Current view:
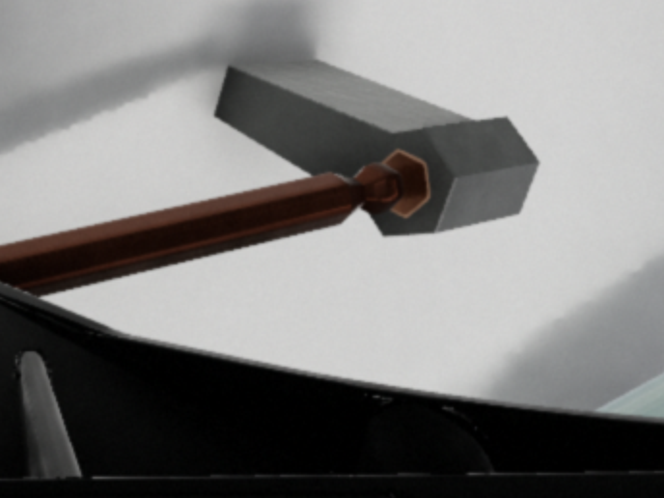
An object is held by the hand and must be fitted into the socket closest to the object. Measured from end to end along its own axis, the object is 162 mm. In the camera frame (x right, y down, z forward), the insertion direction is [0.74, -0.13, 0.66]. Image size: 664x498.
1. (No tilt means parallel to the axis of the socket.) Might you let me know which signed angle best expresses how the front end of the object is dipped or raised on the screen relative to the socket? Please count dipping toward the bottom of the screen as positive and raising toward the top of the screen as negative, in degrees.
-1.9°
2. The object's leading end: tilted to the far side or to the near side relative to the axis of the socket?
Near side
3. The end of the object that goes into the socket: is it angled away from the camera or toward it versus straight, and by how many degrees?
Toward the camera, 16.5°
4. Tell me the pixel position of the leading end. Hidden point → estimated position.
(395, 184)
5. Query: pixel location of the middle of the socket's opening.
(401, 183)
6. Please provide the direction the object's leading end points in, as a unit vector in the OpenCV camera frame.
[0.89, -0.19, 0.42]
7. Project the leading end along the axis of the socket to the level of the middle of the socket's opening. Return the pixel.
(400, 183)
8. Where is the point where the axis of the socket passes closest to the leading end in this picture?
(396, 184)
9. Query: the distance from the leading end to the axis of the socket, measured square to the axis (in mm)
0
